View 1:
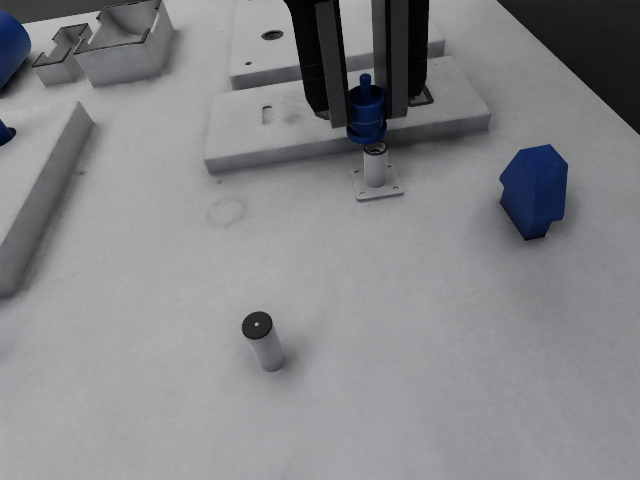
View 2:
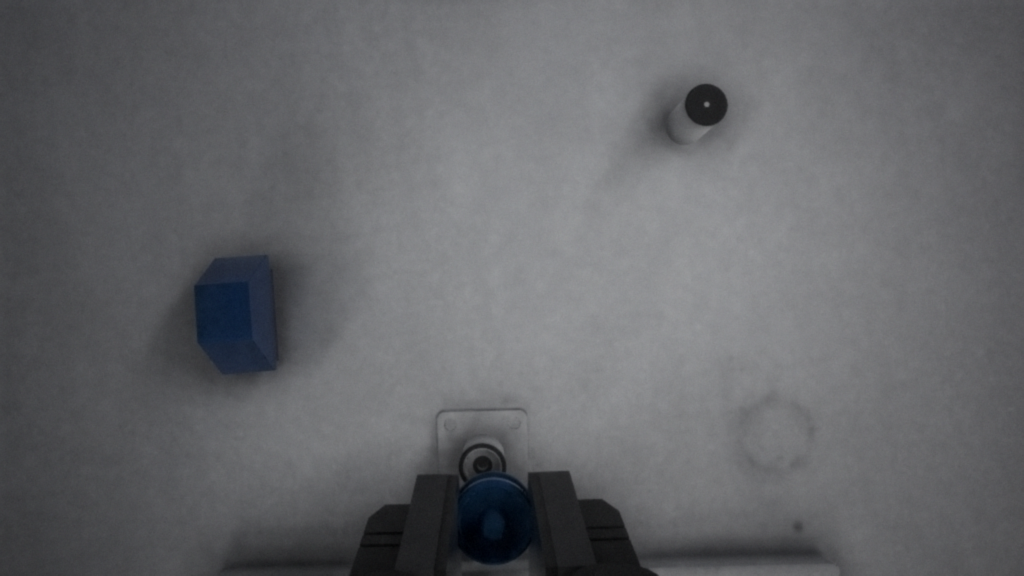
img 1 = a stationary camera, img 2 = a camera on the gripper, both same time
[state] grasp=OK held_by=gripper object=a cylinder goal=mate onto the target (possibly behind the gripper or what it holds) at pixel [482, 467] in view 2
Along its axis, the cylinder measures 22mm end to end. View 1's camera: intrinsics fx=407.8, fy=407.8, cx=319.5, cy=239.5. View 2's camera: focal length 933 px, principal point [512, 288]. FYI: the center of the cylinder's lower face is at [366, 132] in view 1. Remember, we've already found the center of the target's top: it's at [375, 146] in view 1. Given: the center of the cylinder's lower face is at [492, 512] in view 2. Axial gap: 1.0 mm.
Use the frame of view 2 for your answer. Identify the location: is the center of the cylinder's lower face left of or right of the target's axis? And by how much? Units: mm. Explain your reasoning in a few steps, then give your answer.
Leading end at [492, 512], target at [482, 467]
Gap along the axis ≈ 1.0 mm
Pushed straight on, it lands at [492, 511]
Its miss has a component of 10.4 px right
Scale that way ≈ 5.66 px/mm
Offset = 10.4 / 5.66 = 1.8 mm
Answer: Right, 1.8 mm
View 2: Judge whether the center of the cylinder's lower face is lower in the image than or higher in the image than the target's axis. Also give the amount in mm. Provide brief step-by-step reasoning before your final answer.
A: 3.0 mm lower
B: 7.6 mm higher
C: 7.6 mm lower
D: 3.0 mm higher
Leading end at [492, 512], target at [482, 467]
Gap along the axis ≈ 1.0 mm
Pushed straight on, it lands at [492, 511]
Its miss has a component of 43.5 px down in the image
Scale that way ≈ 5.72 px/mm
Offset = 43.5 / 5.72 = 7.6 mm
Answer: C
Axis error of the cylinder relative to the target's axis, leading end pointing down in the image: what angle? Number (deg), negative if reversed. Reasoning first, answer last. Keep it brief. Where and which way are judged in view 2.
Leading end at [492, 512]
20 mm back along its center line: [493, 526]
If it were straight, that would be at [493, 535]
The difference has a component of 9.3 px up in the image
At about 6.58 px/mm, that's 9.3 / 6.58 = 1.4 mm
Its back end leans asin(1.4 / 20) = 4° that way, so its leading end points down in the image
Answer: 4
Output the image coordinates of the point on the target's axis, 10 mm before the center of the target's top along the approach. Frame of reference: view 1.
[375, 122]
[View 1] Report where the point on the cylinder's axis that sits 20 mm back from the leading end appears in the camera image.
[365, 82]
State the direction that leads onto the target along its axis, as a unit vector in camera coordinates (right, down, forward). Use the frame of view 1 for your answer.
[0.12, 0.64, 0.76]
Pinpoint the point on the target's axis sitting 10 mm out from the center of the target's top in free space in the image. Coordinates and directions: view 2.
[482, 475]
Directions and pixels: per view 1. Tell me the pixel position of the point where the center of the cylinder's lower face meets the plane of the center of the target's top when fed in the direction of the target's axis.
[366, 134]
